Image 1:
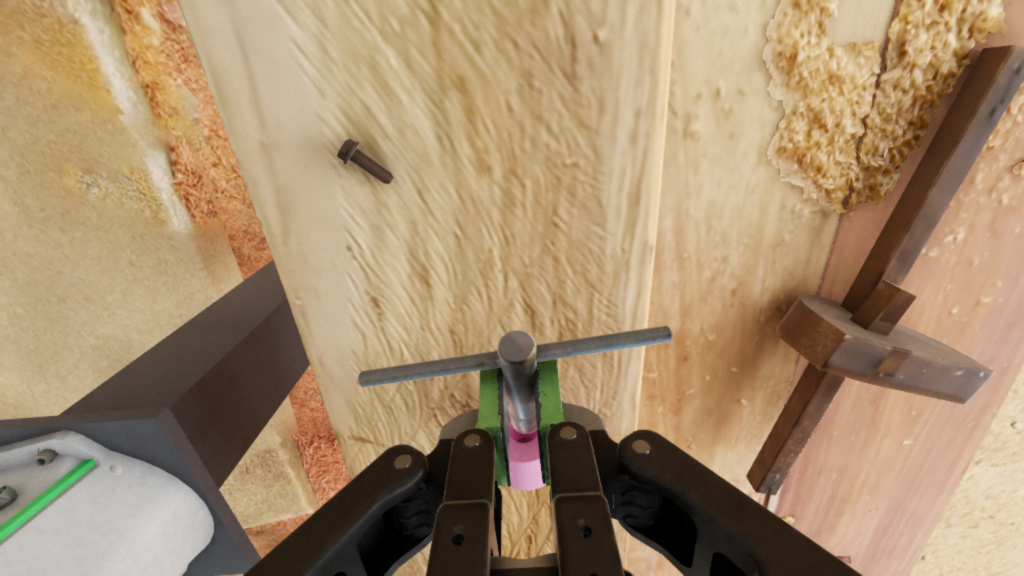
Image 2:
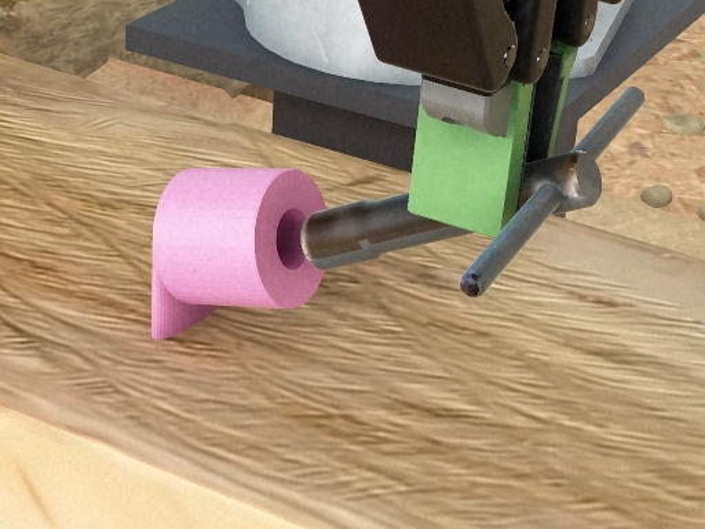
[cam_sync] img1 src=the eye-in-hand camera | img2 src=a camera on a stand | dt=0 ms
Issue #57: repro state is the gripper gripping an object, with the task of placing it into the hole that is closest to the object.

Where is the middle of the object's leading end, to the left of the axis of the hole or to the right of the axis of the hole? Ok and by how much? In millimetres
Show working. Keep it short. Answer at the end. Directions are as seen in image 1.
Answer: Leading end at [526, 419], hole at [523, 428]
Gap along the axis ≈ 8.3 mm
Pushed straight in, it lands at [527, 428]
Its miss has a component of 3.5 px to the right
Scale that way ≈ 2.03 px/mm
Offset = 3.5 / 2.03 = 1.7 mm
So: 1.7 mm right

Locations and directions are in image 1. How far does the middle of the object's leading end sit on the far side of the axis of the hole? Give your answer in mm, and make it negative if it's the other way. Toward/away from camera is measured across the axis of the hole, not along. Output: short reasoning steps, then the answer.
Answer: Image 1: leading end at [526, 419], hole at [523, 428]
Image 2: leading end at [317, 241], hole at [293, 238]
Let g be the gap along the axis, d the offset away from image 1's camera, and s the offset to the right in image 1
s ≈ 1.7 mm
In image 1 it looks 3.9 mm out along the axis: 0.49 g + 0.87 d - 0.01 s = 3.9
In image 2 it looks 6.0 mm out along the axis: 0.84 g + 0.24 d - 0.49 s = 6.0
Solving: g = 8.2 mm, d = -0.1 mm
So: -0.1

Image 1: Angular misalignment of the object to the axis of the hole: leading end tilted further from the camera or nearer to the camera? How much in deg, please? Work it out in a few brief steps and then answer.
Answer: If it were straight, the object would be seen about 31° from end-on
It's seen about 17° from end-on
Its tail end leans 31 - 17 = 14° nearer to the camera, so its leading end points further from the camera
So: 14° further
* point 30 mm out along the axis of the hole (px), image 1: [519, 393]
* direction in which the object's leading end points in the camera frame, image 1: [0.07, 0.57, 0.82]
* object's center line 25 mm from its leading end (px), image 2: [399, 222]
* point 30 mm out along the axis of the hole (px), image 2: [397, 242]
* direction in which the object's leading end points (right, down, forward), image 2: [-0.79, 0.18, 0.59]
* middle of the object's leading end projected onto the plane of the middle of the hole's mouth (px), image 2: [289, 241]

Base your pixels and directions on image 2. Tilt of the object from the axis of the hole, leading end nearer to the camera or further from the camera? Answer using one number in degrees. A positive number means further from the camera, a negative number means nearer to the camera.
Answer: 6

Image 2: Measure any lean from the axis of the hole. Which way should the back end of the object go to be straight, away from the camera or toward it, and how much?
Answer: Away from the camera, 6 degrees.

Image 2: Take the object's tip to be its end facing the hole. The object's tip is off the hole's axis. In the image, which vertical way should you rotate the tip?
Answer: Up

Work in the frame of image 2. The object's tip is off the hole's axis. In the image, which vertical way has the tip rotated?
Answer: Down
